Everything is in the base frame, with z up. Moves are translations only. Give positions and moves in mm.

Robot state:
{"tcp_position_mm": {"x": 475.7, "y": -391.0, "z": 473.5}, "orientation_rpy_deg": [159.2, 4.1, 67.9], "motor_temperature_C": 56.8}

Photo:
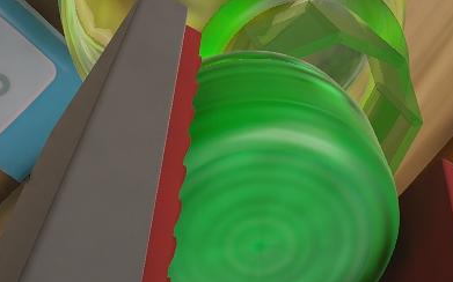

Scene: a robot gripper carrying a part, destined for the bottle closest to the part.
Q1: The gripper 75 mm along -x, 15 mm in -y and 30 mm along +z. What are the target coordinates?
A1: {"x": 400.7, "y": -406.0, "z": 503.5}
